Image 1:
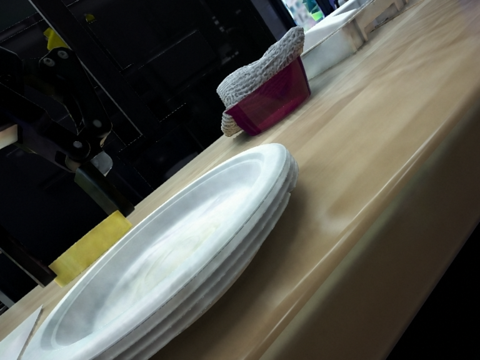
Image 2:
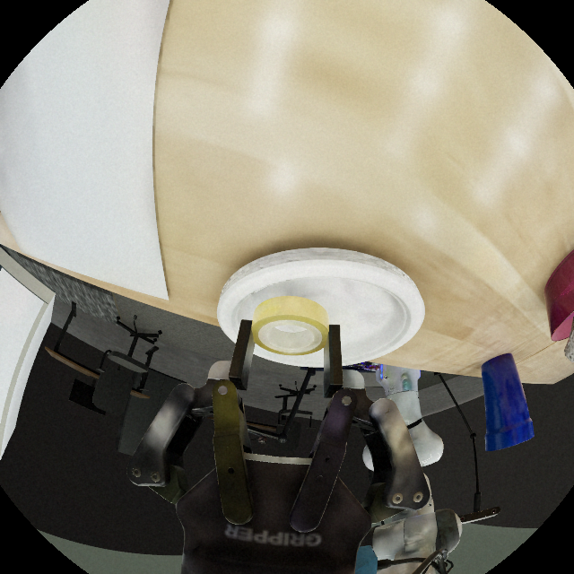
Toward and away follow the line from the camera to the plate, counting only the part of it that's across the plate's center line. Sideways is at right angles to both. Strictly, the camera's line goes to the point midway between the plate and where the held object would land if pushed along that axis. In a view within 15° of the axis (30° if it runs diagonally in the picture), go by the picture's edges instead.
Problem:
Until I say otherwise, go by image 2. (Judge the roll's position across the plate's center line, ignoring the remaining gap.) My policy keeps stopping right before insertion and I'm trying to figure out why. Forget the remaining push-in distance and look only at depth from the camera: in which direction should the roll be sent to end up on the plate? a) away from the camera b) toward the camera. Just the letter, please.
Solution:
a

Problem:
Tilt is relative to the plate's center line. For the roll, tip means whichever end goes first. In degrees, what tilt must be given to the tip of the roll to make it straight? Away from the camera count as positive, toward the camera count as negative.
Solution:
-5°

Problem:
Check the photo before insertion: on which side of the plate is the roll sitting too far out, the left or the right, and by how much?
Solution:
The left, 20.9 mm

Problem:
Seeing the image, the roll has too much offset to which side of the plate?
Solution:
The left

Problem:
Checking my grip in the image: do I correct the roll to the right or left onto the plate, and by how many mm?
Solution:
Right, 20.9 mm
